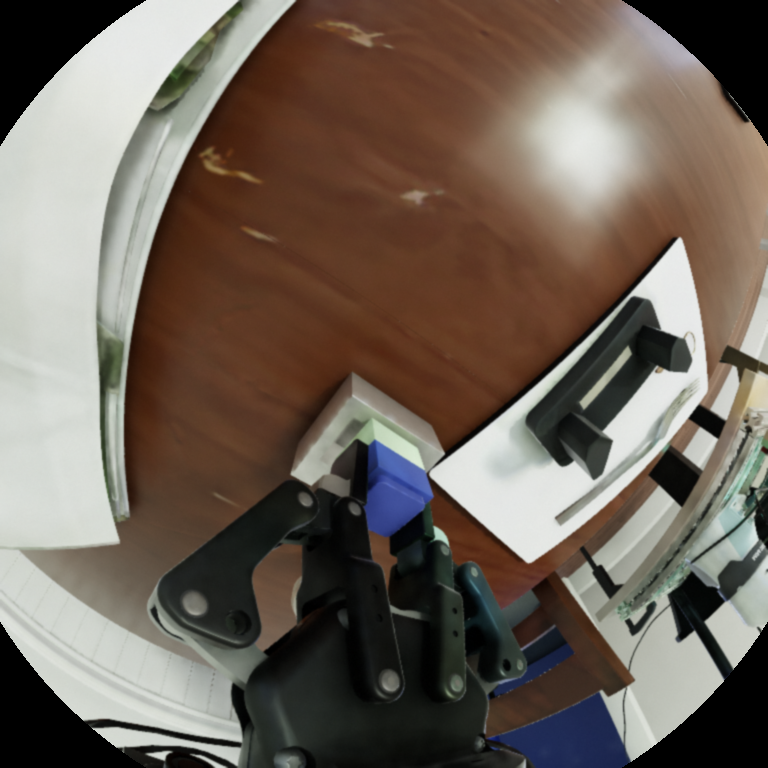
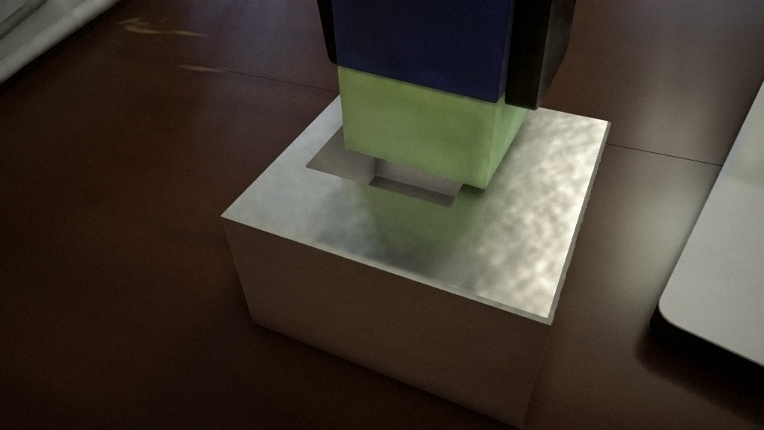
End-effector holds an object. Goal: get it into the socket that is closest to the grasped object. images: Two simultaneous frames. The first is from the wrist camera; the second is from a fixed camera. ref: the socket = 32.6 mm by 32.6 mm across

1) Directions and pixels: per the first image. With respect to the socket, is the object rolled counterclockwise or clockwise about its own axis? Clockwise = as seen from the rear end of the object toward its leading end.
Clockwise
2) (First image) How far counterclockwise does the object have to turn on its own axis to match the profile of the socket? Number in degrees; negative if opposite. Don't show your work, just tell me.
2.0
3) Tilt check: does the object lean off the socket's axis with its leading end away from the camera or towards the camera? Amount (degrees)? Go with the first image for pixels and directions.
Towards, 1.3°
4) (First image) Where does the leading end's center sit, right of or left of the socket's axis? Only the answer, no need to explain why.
Right
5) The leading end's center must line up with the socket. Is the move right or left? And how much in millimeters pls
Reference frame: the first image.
Left, 8.6 mm
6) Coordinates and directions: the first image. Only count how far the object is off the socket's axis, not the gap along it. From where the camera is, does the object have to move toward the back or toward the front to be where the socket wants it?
back
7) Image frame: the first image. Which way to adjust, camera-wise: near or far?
Far.
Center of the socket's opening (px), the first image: (360, 454)
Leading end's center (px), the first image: (376, 453)
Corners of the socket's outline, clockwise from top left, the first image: (353, 417), (402, 447), (367, 485), (319, 459)
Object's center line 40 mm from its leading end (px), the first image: (383, 506)
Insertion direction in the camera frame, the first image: [-0.10, -0.37, 0.92]
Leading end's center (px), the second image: (441, 127)
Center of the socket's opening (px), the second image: (405, 142)
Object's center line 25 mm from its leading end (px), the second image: (447, 20)
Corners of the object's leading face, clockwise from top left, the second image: (407, 78), (531, 108), (484, 190), (344, 148)
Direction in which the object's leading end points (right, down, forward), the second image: [0.03, 0.72, 0.69]
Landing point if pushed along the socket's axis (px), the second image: (440, 134)
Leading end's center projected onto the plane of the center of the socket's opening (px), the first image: (376, 451)
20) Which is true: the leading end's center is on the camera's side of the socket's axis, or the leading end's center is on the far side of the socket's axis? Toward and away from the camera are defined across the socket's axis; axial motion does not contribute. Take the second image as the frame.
Far side
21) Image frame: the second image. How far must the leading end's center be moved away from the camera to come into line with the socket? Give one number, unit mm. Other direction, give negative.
-3.5
